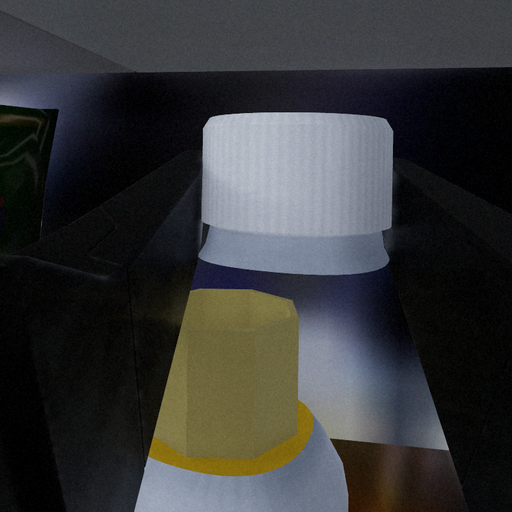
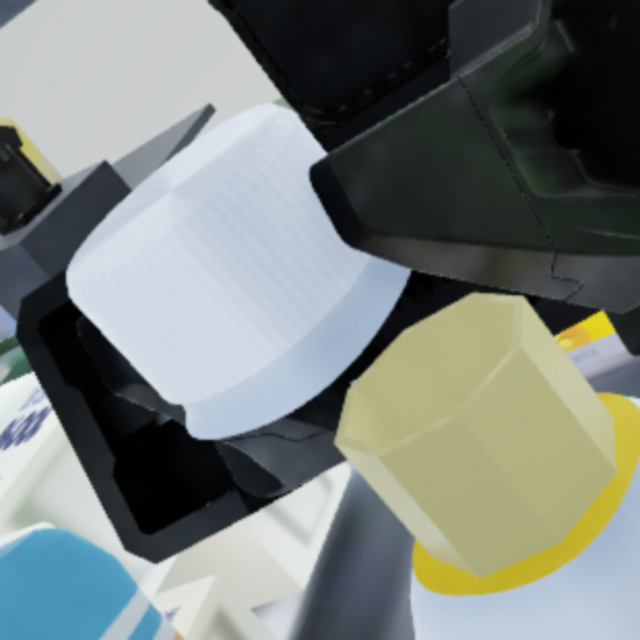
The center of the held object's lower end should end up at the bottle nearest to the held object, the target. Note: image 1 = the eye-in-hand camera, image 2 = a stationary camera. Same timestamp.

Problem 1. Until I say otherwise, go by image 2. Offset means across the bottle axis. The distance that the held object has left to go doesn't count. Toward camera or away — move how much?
9 mm toward the camera.
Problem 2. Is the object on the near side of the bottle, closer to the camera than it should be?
No
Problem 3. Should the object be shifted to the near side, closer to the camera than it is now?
Yes
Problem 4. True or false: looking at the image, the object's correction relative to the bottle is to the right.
True
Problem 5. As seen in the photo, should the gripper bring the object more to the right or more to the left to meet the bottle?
It should bring it more to the right.
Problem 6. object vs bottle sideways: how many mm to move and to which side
11 mm, right
